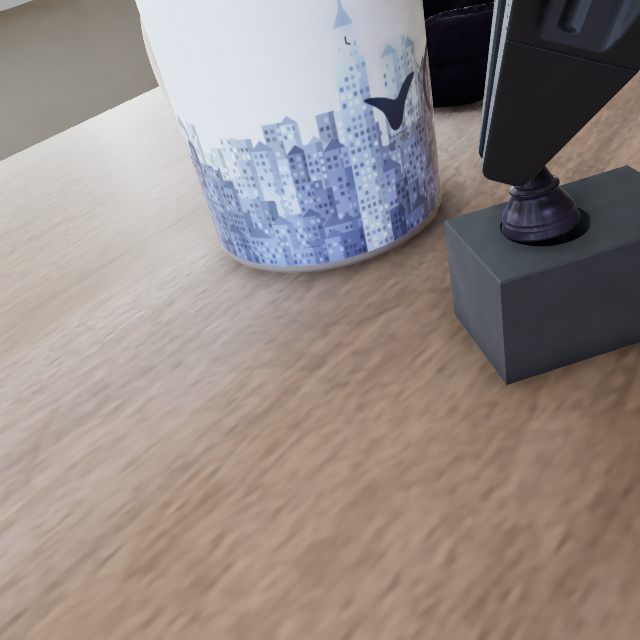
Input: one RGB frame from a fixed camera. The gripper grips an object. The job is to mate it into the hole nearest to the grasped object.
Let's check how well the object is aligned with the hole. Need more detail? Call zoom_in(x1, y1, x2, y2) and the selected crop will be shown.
zoom_in(460, 150, 640, 330)
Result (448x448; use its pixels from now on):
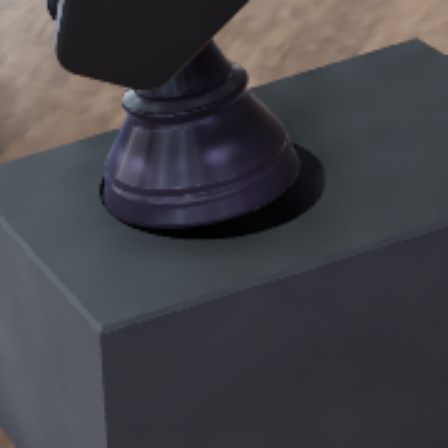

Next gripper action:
Swing the object's rear end 7° right and 3° towards the camera, pivoting on its lower end. Shift the object 1 mm right and 2 mm away from the camera. Then guide it straight in.
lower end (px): [200, 182]
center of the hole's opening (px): [210, 182]
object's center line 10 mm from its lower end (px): [185, 96]
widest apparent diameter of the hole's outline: 227 px
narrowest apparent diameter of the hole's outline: 108 px
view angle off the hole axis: 60°
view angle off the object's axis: 64°
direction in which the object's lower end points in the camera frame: [0.31, 0.82, 0.48]
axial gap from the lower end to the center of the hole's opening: 1 mm
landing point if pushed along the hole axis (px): [200, 193]
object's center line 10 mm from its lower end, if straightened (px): [198, 97]
